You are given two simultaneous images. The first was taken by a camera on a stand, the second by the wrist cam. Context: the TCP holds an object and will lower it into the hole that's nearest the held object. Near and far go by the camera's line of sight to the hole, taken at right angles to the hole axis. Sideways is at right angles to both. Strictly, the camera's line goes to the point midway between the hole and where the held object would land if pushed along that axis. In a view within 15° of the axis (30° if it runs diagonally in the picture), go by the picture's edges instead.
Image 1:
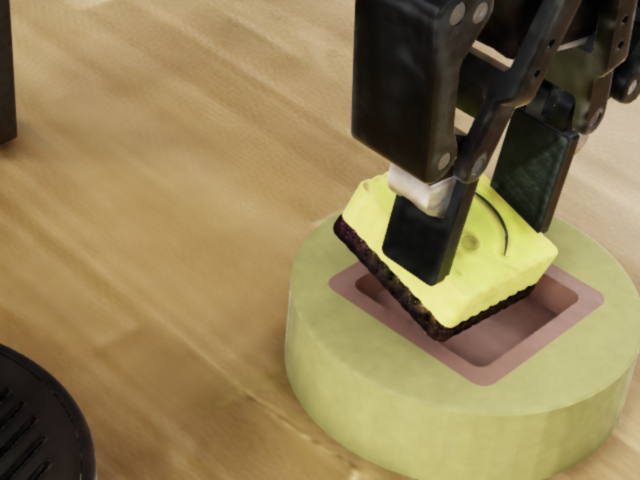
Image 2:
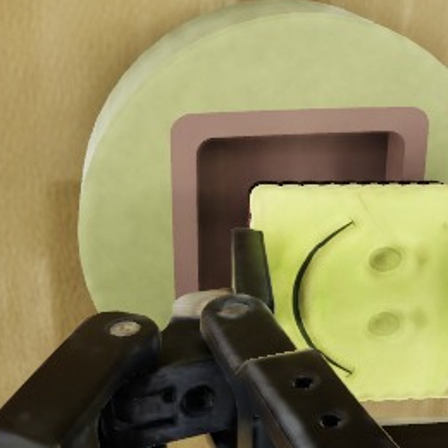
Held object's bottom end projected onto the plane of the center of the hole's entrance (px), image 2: (334, 261)
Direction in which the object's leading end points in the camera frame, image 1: [-0.39, 0.66, 0.64]

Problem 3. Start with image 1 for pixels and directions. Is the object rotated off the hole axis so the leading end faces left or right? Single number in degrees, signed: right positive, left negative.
-19.0
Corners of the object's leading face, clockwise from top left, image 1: (327, 227), (428, 185), (533, 294), (437, 346)
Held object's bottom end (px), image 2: (347, 281)
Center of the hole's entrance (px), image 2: (300, 234)
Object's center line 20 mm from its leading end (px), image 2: (360, 297)
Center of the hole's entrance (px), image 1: (467, 290)
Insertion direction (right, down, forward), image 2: [-0.14, -0.41, 0.90]
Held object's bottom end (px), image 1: (432, 261)

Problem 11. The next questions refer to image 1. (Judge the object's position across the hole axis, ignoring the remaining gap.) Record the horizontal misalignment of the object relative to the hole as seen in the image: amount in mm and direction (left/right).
12.7 mm left

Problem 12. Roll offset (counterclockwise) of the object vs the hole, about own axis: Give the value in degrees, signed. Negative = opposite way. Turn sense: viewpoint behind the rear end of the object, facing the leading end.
-0.9
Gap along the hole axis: 11.8 mm

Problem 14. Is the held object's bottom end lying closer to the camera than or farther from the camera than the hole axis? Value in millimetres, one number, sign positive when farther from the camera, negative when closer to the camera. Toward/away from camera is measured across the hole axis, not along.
-3.3
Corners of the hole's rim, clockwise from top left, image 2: (195, 138), (406, 130), (388, 315), (199, 331)
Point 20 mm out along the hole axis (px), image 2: (320, 268)
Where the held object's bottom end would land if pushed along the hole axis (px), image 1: (427, 290)
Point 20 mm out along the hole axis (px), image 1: (476, 241)

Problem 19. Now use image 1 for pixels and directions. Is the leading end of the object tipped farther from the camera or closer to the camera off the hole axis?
Farther
